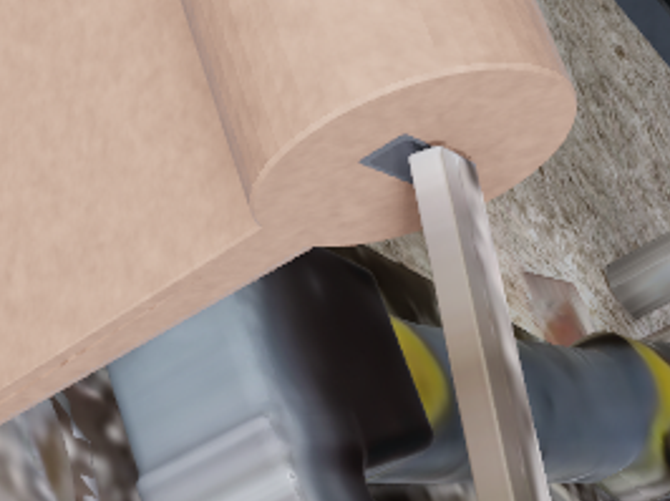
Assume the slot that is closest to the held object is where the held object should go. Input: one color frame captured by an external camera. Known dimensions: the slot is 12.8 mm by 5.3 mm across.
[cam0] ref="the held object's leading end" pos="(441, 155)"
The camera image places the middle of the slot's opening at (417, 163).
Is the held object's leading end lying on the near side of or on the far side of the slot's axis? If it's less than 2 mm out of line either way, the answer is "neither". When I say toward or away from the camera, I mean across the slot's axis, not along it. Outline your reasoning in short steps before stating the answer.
Leading end at (441, 155), slot at (417, 163)
Gap along the axis ≈ 0.5 mm
Pushed straight in, it lands at (440, 151)
Its miss has a component of 2.9 px to the near side
Scale that way ≈ 3.77 px/mm
Offset = 2.9 / 3.77 = 0.8 mm
=> neither
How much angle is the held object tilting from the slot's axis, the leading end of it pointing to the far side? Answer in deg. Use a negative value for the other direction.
-5
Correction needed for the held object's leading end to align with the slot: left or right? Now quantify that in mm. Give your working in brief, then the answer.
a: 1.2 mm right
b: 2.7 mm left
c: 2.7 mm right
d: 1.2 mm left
Leading end at (441, 155), slot at (417, 163)
Gap along the axis ≈ 0.5 mm
Pushed straight in, it lands at (440, 151)
Its miss has a component of 25.1 px right
Scale that way ≈ 9.15 px/mm
Offset = 25.1 / 9.15 = 2.7 mm
=> b
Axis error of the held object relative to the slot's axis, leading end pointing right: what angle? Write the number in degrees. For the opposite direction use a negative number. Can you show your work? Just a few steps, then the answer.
Leading end at (441, 155)
30 mm back along its center line: (498, 422)
If it were straight, that would be at (537, 404)
The difference has a component of 43.0 px left
At about 9.71 px/mm, that's 43.0 / 9.71 = 4.4 mm
Its rear end leans asin(4.4 / 30) = 8° that way, so its leading end points right
=> 8
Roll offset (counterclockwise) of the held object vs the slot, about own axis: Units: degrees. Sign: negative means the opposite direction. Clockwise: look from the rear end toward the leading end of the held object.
-7
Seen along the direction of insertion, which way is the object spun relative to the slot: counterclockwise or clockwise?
It's spun clockwise.
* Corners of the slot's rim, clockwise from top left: (367, 162), (406, 138), (465, 164), (427, 186)
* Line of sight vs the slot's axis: 66 deg
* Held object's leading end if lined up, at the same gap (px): (419, 167)
